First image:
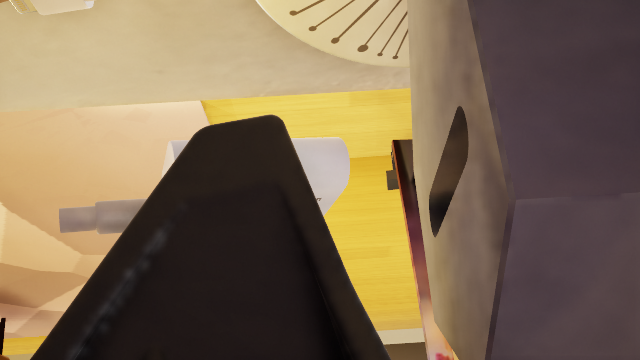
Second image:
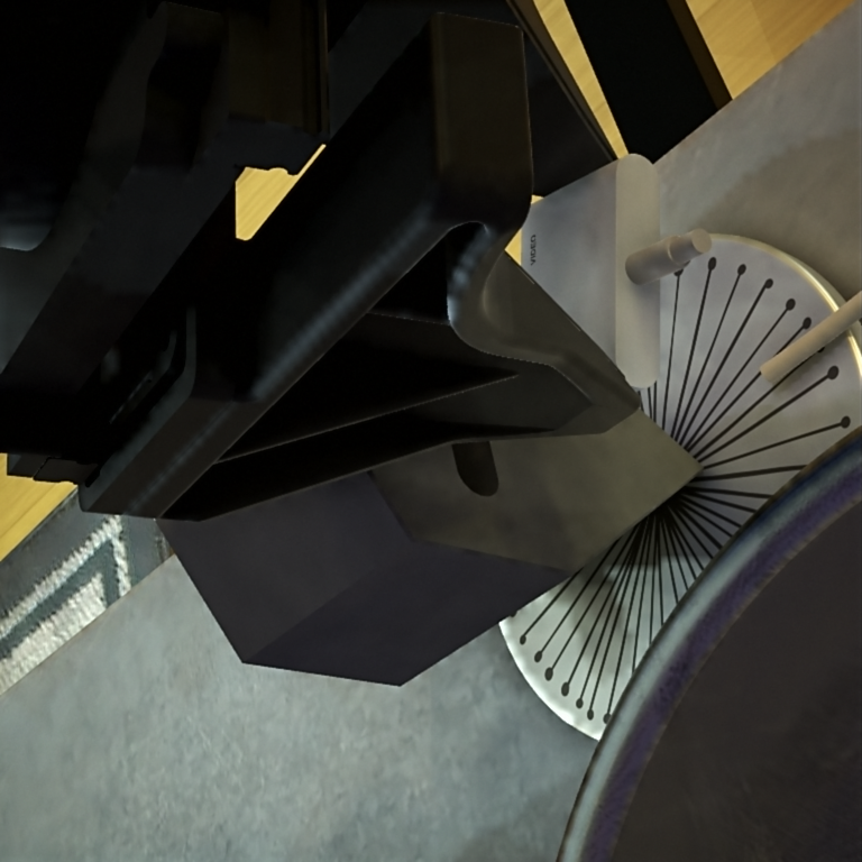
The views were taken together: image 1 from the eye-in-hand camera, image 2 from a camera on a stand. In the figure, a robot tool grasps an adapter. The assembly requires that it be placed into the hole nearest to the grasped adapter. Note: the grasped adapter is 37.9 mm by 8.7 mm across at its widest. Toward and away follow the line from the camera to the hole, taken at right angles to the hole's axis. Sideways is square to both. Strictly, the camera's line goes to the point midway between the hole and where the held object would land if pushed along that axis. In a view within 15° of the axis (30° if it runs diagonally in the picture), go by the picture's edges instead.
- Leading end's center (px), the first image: x=311, y=204
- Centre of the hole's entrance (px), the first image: x=445, y=180
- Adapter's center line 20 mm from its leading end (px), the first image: x=198, y=211
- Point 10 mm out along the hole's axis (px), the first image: x=388, y=183
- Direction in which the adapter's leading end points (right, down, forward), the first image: [0.93, -0.04, 0.37]
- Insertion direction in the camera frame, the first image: [1.00, -0.06, 0.00]
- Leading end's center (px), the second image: x=540, y=310
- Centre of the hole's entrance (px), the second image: x=460, y=398
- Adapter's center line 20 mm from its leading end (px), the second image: x=614, y=279
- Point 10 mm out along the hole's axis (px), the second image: x=498, y=369
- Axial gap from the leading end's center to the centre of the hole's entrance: 23.6 mm
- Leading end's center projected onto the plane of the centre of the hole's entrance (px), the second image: x=450, y=382
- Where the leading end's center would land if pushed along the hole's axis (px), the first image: x=444, y=196

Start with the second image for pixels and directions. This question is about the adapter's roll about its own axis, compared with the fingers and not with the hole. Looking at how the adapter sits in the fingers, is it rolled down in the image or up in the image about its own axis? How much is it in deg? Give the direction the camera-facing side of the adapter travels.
0.1° up

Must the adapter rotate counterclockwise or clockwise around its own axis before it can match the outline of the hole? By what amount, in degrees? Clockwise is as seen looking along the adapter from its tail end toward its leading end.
0.4° counterclockwise

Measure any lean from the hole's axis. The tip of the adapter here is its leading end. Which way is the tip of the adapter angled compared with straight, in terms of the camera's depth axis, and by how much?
Away from the camera, 19.8°

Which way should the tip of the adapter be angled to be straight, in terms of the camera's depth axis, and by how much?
Toward the camera, 19.8°

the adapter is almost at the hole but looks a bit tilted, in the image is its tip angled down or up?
its tip is angled up.

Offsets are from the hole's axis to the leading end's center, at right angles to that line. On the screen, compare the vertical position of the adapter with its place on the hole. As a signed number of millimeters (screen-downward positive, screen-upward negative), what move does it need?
+3.4 mm

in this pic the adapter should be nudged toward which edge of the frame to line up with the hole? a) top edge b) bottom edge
b
